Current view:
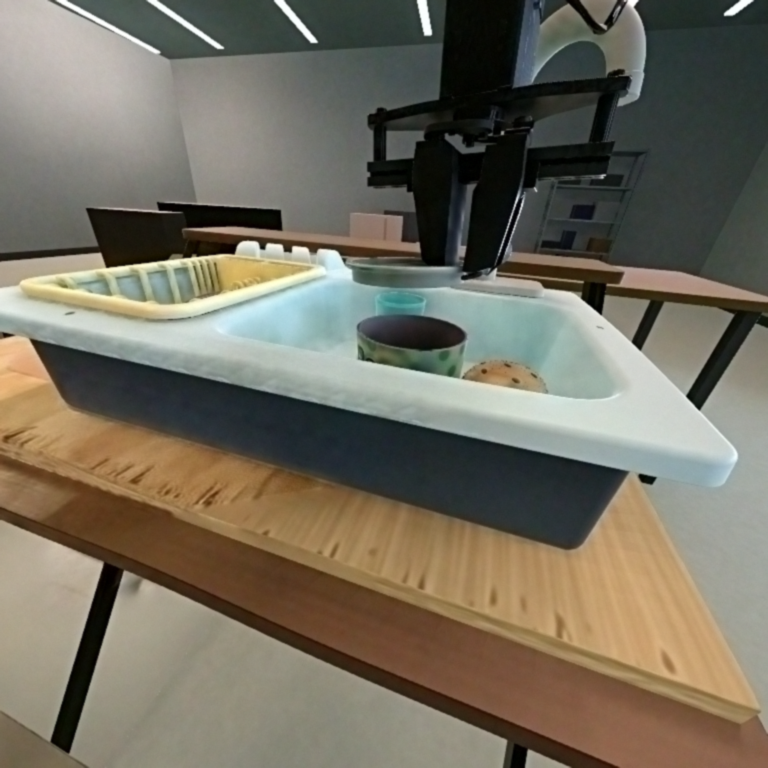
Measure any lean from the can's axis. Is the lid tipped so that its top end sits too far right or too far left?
left
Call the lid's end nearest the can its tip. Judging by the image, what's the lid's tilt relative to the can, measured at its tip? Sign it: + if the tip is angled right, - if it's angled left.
3°
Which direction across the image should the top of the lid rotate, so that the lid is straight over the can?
Right
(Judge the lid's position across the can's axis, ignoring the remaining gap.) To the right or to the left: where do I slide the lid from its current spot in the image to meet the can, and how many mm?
To the right, 5 mm
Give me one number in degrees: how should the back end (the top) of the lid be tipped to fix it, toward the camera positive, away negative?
+3°
